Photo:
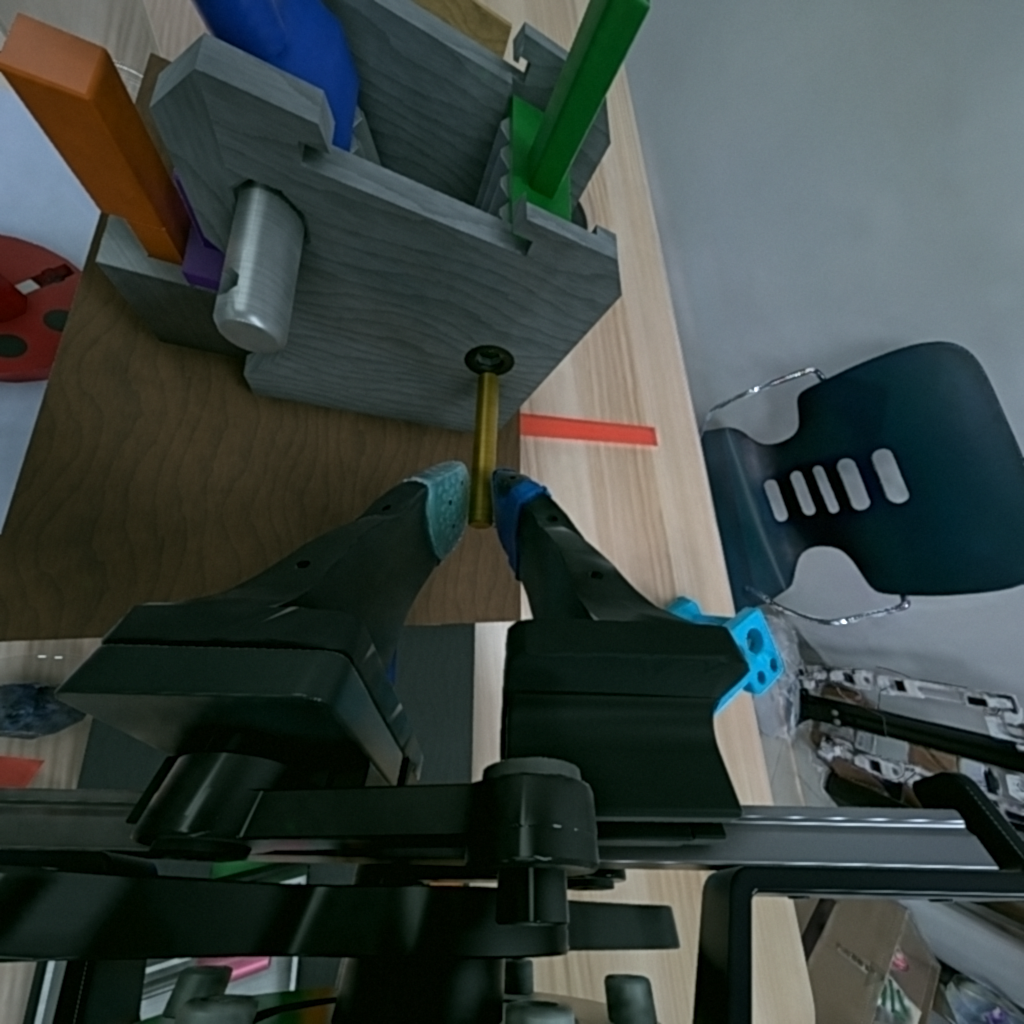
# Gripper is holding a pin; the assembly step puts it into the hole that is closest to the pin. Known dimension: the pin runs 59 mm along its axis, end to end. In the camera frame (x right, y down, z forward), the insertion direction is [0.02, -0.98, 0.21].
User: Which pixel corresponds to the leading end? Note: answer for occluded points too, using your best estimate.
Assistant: (488, 379)
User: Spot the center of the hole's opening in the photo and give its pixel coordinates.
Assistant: (489, 361)
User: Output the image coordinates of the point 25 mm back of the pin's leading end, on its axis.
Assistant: (485, 434)
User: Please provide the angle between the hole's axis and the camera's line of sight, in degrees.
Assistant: 54.7 degrees
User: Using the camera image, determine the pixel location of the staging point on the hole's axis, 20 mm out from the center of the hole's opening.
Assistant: (487, 412)
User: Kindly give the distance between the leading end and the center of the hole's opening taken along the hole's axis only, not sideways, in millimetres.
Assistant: 1.1 mm
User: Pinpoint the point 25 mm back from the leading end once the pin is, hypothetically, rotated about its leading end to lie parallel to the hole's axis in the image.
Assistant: (486, 440)
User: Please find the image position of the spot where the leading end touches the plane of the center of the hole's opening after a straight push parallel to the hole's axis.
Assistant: (488, 376)
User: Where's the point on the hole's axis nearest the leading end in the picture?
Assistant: (489, 364)
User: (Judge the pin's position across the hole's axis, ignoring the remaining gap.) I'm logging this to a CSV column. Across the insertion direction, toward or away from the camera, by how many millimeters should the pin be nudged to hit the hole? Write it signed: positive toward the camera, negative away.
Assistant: 9.3
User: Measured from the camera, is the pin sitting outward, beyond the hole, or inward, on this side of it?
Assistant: Outward
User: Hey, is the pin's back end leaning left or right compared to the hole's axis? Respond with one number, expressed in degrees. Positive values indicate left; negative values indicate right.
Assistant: 0.7
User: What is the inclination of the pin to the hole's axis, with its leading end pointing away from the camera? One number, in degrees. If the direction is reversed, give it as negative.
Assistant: 9.7
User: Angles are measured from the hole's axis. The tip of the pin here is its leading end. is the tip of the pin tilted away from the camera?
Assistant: yes
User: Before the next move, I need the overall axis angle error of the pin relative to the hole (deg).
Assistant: 9.7 degrees
